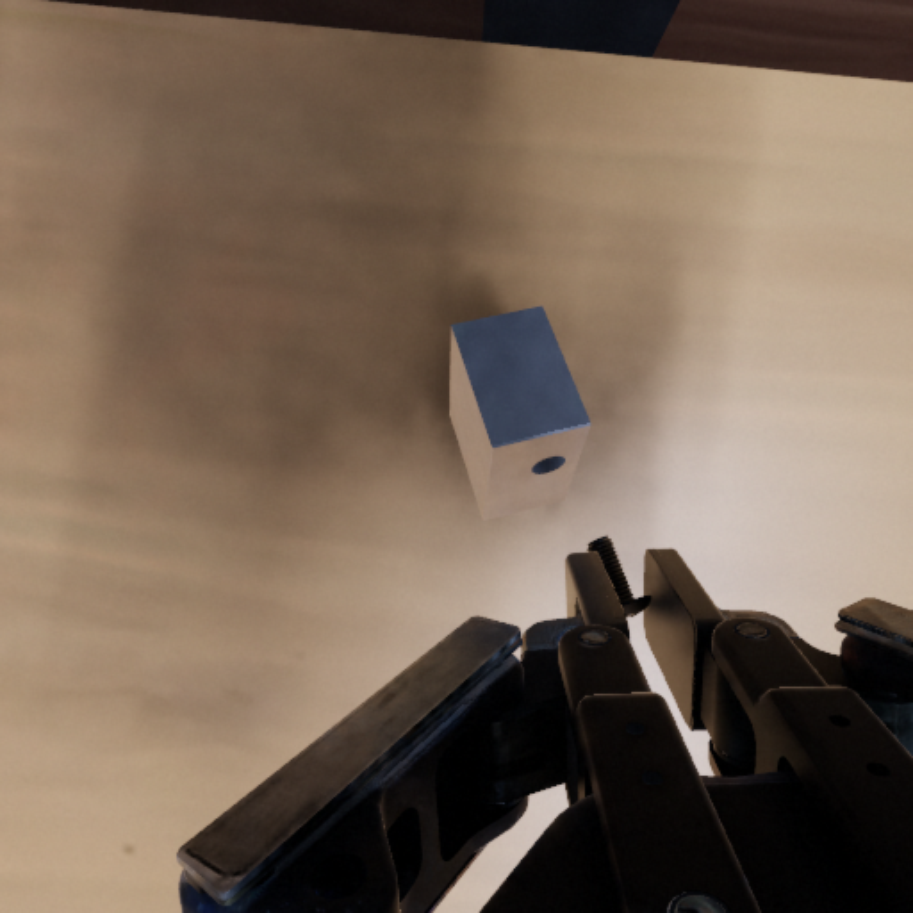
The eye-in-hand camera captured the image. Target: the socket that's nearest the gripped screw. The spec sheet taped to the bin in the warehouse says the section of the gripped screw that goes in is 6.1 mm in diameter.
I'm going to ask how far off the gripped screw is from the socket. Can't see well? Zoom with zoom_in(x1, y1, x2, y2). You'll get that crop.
zoom_in(400, 380, 670, 650)
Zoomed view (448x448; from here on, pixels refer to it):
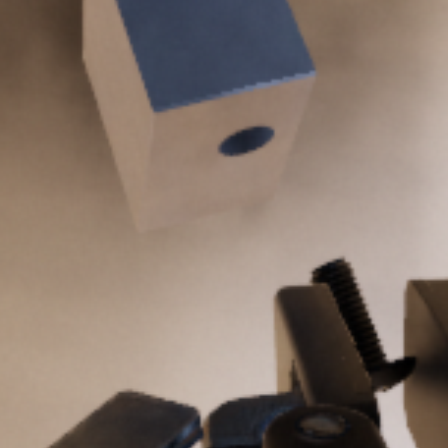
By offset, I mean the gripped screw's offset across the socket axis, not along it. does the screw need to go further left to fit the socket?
yes
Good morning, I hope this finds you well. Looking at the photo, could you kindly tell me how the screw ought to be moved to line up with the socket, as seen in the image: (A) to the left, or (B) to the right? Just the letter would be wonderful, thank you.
A
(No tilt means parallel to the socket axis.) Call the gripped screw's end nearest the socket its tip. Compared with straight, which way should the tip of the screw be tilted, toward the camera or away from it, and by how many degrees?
Away from the camera, 8.6°
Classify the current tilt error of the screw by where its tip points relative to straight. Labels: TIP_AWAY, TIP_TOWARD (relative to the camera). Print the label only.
TIP_TOWARD
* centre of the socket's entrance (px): (246, 141)
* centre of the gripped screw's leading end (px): (327, 264)
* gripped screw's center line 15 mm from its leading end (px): (367, 368)
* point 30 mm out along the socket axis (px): (317, 333)
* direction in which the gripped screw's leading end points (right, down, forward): [-0.30, -0.90, 0.31]
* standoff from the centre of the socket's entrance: 20.8 mm
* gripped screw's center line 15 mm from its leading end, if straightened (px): (366, 366)
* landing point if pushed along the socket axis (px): (277, 135)
